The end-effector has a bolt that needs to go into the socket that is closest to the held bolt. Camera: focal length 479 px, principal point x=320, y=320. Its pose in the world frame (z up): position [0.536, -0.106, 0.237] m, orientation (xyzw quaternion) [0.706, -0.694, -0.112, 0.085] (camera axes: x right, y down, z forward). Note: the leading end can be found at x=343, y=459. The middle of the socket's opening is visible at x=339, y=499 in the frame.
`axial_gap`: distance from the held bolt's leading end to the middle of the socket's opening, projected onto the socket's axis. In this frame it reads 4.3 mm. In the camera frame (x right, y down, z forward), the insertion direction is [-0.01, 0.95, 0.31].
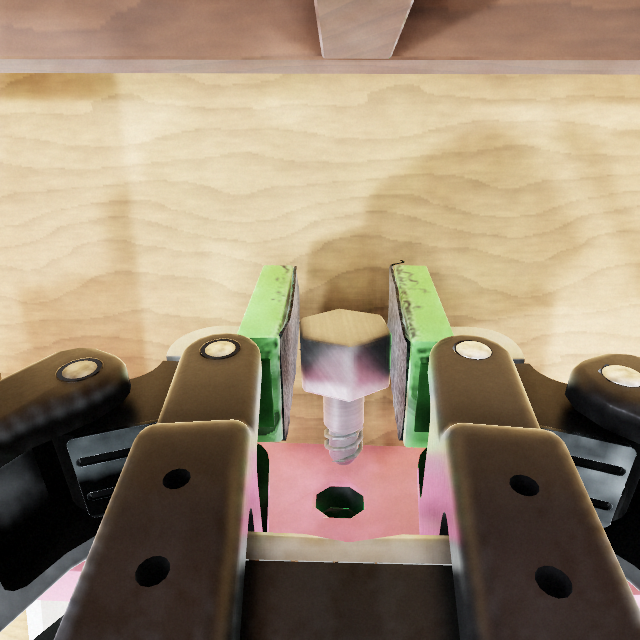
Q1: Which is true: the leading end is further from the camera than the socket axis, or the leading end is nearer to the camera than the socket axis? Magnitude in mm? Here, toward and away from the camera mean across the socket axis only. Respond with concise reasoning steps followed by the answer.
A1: Leading end at x=343, y=459, socket at x=339, y=499
Gap along the axis ≈ 4.3 mm
Pushed straight in, it lands at x=343, y=473
Its miss has a component of 25.4 px further from the camera
Scale that way ≈ 2.57 px/mm
Offset = 25.4 / 2.57 = 9.9 mm
Final answer: 9.9 mm further

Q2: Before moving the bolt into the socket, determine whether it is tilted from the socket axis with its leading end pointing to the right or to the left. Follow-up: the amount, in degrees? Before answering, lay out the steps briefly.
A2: Leading end at x=343, y=459
30 mm back along its center line: x=343, y=352
If it were straight, that would be at x=346, y=349
The difference has a component of 2.7 px to the left
At about 4.29 px/mm, that's 2.7 / 4.29 = 0.6 mm
Its back end leans asin(0.6 / 30) = 1° that way, so its leading end points to the right
Final answer: 1° right

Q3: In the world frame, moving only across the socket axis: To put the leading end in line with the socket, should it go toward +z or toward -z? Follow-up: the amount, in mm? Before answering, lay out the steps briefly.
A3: Move to the right ≈ -0.6 mm, along [0.00, -1.00, 0.02]
Move further from the camera ≈ -9.9 mm, along [0.03, -0.02, -1.00]
z: -0.6 × 0.02 + -9.9 × -1.0 = 9.9 mm
Final answer: 9.9 mm +z

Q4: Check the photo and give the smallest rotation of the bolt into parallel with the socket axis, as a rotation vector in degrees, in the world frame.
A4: [0, 3, -1]

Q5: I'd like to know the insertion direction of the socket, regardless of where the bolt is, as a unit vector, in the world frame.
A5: [-1.00, 0.00, -0.03]

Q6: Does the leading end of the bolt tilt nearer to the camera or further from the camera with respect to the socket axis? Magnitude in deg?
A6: 3° further

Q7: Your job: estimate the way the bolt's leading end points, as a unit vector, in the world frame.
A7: [-1.00, -0.02, -0.09]

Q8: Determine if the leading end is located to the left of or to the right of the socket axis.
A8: Right

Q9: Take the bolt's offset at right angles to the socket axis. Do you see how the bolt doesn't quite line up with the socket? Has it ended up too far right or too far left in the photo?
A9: It's ended up too far right.
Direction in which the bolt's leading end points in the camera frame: [0.01, 0.93, 0.36]
